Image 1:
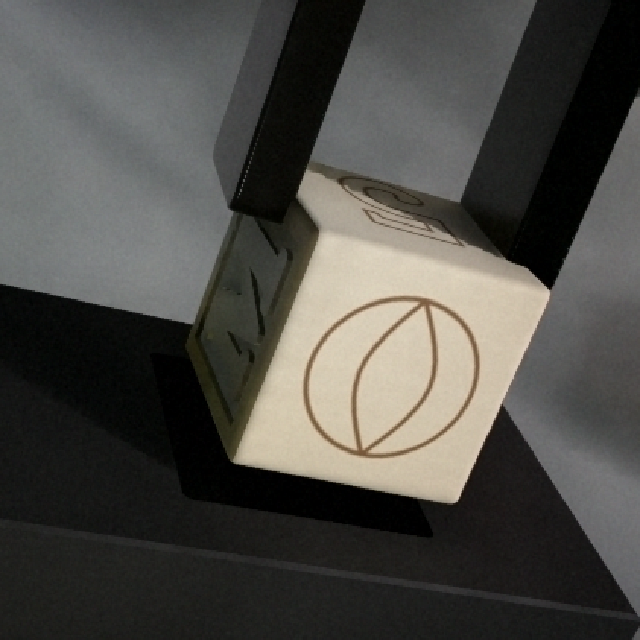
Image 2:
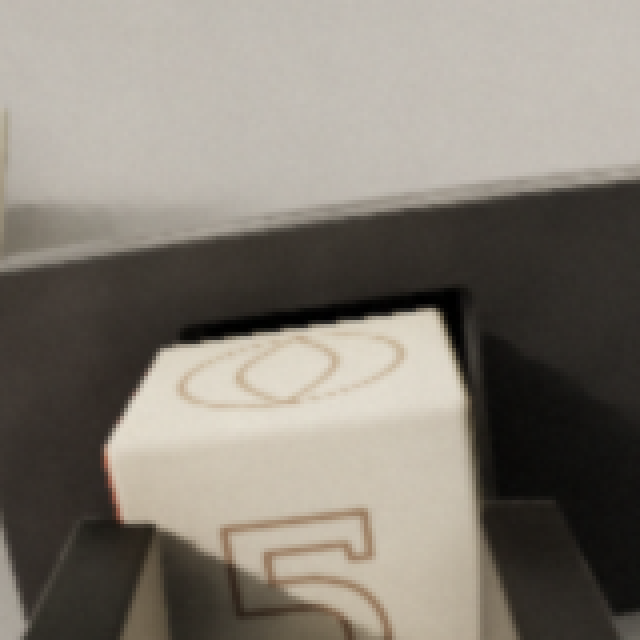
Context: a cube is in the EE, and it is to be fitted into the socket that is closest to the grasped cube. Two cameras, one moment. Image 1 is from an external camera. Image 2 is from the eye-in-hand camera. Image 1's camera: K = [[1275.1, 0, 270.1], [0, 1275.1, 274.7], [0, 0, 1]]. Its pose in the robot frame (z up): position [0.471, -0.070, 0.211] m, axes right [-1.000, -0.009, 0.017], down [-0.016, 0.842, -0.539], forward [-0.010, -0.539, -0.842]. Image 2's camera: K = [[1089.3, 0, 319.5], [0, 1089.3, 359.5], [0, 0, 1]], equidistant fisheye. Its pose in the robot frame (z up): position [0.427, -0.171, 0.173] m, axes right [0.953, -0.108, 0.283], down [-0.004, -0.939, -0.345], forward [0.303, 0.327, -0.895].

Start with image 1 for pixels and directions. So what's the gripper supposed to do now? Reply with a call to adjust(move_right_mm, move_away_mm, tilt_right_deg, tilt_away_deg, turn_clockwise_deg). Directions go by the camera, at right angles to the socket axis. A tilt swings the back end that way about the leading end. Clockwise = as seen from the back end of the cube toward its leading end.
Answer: adjust(-2.5, -1.1, 1, -4, 0)
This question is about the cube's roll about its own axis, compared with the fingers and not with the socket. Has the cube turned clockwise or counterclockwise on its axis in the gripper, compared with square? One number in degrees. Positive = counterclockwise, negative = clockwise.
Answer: +6
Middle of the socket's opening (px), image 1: (285, 440)
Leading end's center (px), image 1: (313, 424)
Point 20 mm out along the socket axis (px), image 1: (341, 309)
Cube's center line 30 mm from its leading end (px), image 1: (399, 214)
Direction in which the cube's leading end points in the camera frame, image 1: [-0.34, 0.89, 0.32]
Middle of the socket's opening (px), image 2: (344, 444)
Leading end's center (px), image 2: (320, 455)
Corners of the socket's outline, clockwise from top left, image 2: (177, 327), (471, 284), (503, 554), (226, 591)
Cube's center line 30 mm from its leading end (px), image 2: (310, 585)
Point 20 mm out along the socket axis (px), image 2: (344, 504)
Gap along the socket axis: 3.2 mm
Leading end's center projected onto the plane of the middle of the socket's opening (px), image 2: (320, 447)
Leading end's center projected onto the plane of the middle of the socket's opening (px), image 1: (304, 444)
